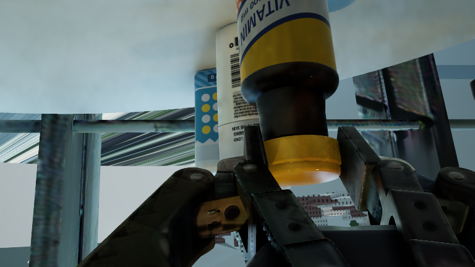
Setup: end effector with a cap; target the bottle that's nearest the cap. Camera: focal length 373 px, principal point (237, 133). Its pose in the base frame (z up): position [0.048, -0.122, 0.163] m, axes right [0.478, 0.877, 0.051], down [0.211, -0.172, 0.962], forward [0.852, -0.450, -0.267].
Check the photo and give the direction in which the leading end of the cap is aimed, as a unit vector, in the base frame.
[0.04, -0.01, -1.00]
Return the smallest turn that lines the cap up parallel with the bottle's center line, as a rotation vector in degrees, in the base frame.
[1, 2, 0]
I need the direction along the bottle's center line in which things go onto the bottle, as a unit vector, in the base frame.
[0.00, 0.00, -1.00]
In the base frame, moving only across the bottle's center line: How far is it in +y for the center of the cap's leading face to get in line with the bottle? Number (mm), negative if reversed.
0.4
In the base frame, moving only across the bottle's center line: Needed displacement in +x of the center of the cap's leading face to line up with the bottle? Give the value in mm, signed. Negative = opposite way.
-1.6
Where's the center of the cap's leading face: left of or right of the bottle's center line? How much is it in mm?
0.2 mm right
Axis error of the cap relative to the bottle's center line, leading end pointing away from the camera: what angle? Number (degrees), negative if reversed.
2
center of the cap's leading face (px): (295, 147)
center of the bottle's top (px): (294, 142)
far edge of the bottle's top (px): (295, 149)
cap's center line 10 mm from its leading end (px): (297, 168)
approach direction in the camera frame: [-0.05, -0.96, 0.27]
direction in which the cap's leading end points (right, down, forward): [-0.04, -0.95, 0.30]
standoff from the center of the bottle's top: 2.3 mm
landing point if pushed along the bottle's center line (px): (295, 143)
